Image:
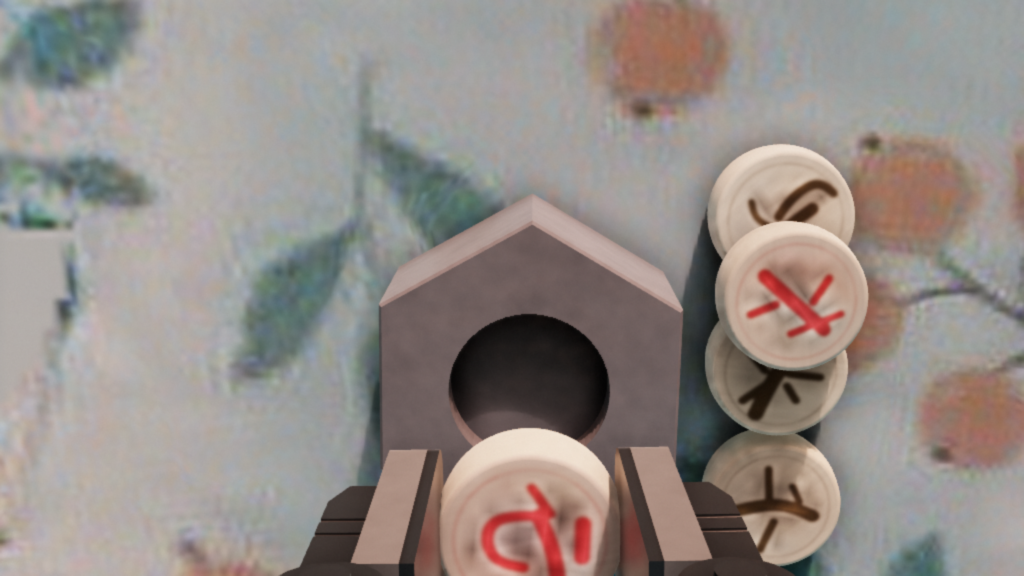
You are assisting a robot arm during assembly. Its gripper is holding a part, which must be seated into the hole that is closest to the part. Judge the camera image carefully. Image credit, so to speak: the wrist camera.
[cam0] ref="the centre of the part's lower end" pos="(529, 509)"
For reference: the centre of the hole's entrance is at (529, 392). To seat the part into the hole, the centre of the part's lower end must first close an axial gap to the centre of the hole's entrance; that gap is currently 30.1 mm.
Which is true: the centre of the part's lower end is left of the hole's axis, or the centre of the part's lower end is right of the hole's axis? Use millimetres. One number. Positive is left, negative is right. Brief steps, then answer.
Leading end at (529, 509), hole at (529, 392)
Gap along the axis ≈ 30.1 mm
Pushed straight in, it lands at (529, 434)
Its miss has a component of 1.1 px right
Scale that way ≈ 6.14 px/mm
Offset = 1.1 / 6.14 = 0.2 mm
Answer: -0.2

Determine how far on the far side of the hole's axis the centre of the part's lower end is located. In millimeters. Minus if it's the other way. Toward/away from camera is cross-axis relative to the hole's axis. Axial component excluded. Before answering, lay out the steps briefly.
Leading end at (529, 509), hole at (529, 392)
Gap along the axis ≈ 30.1 mm
Pushed straight in, it lands at (529, 434)
Its miss has a component of 42.1 px away from the camera
Scale that way ≈ 5.83 px/mm
Offset = 42.1 / 5.83 = 7.2 mm
Answer: +7.2

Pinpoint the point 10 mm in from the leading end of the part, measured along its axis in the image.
(529, 541)

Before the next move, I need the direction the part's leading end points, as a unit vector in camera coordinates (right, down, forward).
[0.01, -0.23, 0.97]
